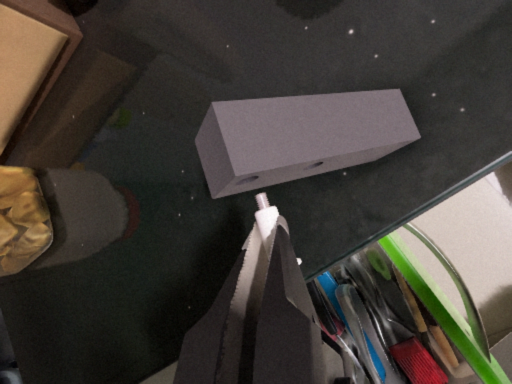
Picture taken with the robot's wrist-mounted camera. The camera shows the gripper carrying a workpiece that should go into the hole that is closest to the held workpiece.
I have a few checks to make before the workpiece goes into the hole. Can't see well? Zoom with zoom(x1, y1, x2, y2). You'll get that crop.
zoom(200, 140, 330, 270)
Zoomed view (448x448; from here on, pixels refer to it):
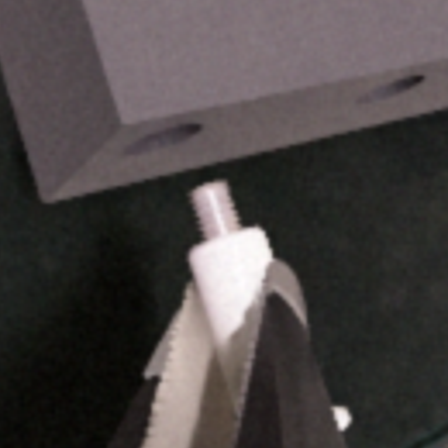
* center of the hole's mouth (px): [161, 140]
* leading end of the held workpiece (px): [206, 185]
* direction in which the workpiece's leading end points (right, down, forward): [-0.31, -0.94, 0.14]
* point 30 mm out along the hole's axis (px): [259, 437]
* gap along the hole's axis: 7 mm
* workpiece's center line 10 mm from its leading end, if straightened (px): [242, 291]
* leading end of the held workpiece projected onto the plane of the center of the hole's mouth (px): [182, 114]

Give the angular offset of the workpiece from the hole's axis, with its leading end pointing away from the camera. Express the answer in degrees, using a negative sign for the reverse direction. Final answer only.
-1

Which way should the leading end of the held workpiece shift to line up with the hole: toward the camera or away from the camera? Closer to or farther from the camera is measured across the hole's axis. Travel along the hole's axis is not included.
away
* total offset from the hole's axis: 8 mm
